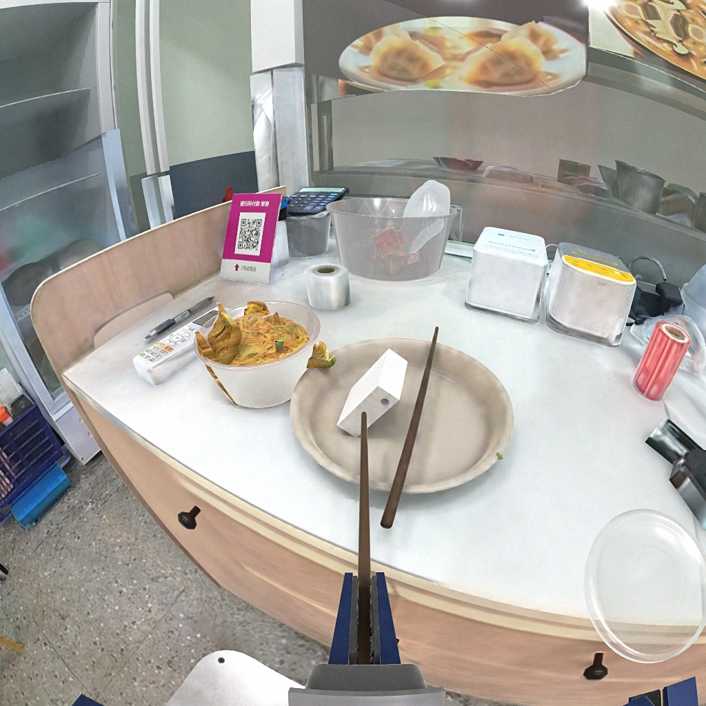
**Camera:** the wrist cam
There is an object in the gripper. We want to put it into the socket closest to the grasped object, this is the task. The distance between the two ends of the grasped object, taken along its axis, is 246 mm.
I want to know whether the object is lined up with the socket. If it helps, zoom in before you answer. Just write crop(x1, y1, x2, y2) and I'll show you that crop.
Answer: crop(320, 360, 420, 460)
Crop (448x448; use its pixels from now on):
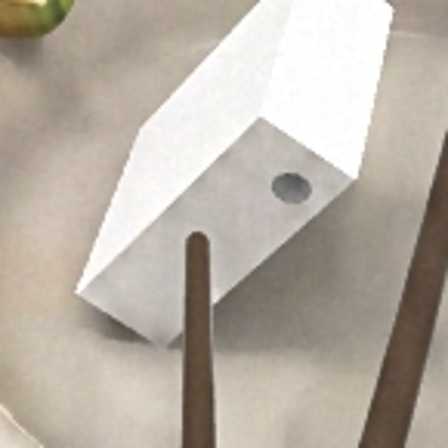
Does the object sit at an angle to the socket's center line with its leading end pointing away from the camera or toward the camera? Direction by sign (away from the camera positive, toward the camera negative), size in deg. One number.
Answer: 3
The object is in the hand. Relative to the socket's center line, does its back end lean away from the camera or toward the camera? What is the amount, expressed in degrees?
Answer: toward, 3°
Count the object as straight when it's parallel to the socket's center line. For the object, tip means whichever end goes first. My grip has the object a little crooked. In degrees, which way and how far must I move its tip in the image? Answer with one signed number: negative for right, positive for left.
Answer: -13°
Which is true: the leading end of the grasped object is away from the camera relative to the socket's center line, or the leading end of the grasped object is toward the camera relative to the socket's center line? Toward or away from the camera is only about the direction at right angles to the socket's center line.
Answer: away
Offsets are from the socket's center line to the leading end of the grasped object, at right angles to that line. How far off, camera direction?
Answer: 5 mm too far from the camera.
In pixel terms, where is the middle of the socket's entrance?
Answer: (291, 188)
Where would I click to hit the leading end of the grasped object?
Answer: (197, 236)
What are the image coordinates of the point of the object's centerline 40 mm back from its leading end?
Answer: (198, 421)
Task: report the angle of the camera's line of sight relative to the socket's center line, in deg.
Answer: 43°
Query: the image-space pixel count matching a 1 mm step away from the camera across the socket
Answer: 4.3
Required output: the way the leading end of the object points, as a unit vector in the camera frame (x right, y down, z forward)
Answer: [0.02, -0.56, 0.83]
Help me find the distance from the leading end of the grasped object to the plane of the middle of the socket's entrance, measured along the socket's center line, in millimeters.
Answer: 13 mm
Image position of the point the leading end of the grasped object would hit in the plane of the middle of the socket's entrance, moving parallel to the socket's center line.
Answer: (213, 185)
